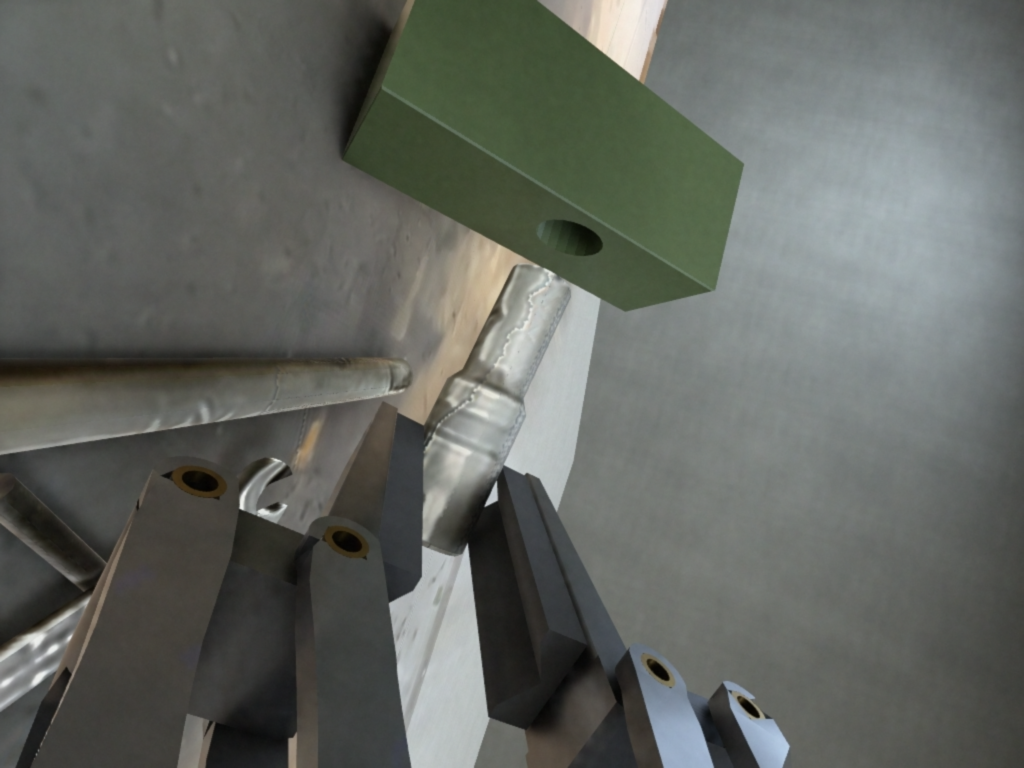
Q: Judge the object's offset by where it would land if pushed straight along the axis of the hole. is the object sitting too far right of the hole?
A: no

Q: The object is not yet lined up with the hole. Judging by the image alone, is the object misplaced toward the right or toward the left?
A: Toward the left

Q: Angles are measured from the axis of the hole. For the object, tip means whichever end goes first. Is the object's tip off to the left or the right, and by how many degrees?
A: The right, 8°

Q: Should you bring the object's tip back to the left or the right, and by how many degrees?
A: The left, 8°
